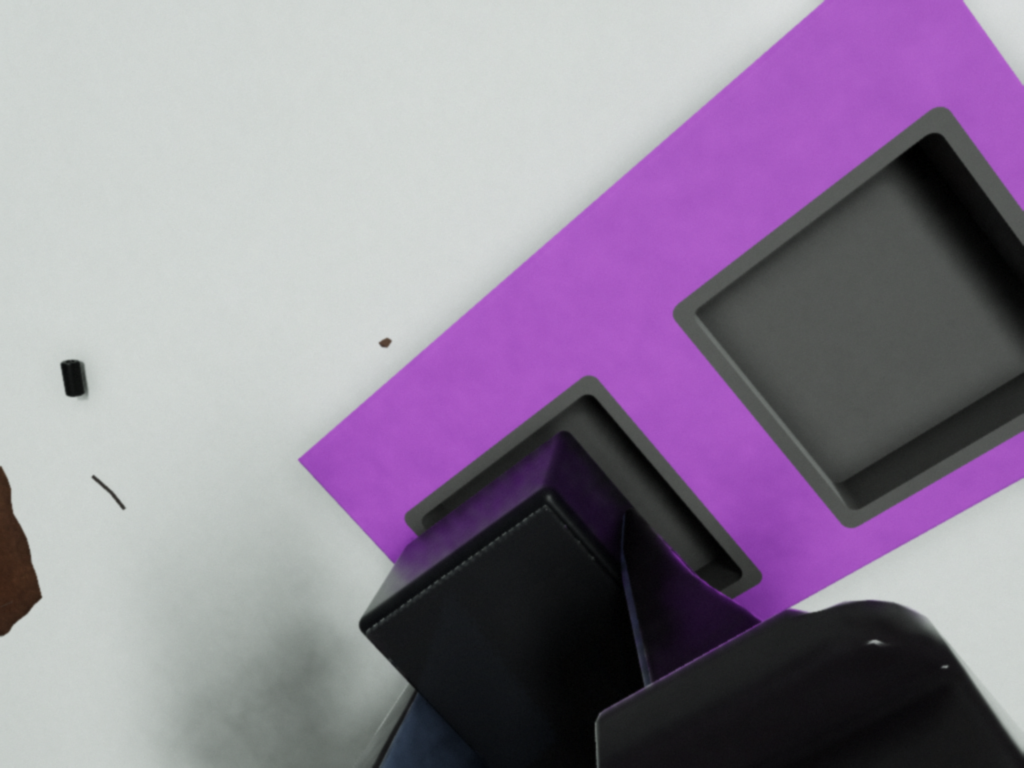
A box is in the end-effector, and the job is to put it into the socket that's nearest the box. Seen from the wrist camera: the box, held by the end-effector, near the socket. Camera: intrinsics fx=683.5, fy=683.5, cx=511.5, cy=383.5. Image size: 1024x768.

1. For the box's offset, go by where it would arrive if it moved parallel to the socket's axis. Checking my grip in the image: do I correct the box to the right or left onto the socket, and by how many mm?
Right, 3.5 mm
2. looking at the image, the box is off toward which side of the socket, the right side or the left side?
the left side
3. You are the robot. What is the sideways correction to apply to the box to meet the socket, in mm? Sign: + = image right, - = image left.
+3.5 mm
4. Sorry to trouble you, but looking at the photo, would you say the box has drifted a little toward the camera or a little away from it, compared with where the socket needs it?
away
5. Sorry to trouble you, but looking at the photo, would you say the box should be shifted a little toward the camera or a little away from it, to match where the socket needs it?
toward
